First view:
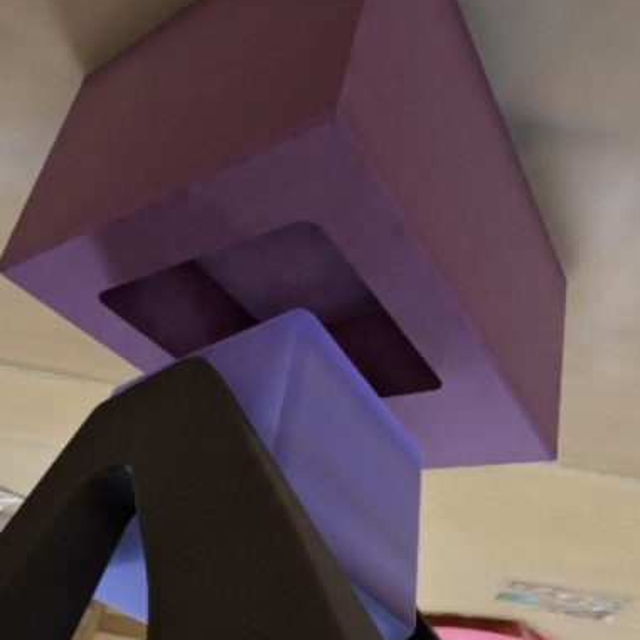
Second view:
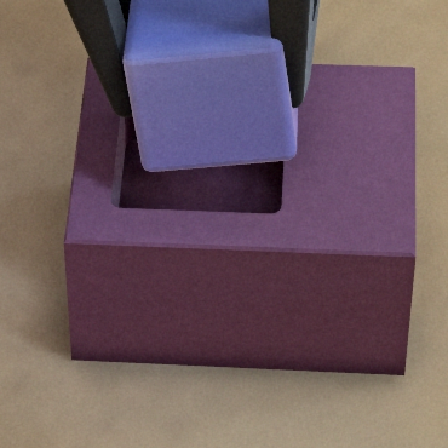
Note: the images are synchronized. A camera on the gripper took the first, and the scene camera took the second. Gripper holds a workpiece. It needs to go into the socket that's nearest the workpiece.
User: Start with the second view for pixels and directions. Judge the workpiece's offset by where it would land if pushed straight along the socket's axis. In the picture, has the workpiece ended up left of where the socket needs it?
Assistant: No

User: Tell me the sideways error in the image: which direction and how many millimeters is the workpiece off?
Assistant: Right, 4 mm

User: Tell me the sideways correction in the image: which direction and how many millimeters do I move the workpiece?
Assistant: Left, 4 mm

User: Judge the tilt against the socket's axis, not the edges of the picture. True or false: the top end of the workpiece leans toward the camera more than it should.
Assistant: False

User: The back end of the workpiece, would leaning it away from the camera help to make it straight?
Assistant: No

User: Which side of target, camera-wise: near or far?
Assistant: Near.

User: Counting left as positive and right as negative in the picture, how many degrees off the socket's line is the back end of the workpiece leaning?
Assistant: 7.5°

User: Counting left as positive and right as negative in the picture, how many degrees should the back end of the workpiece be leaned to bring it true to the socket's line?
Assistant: -7.5°

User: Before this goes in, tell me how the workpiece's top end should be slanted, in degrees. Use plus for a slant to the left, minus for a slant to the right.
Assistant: -7.5°
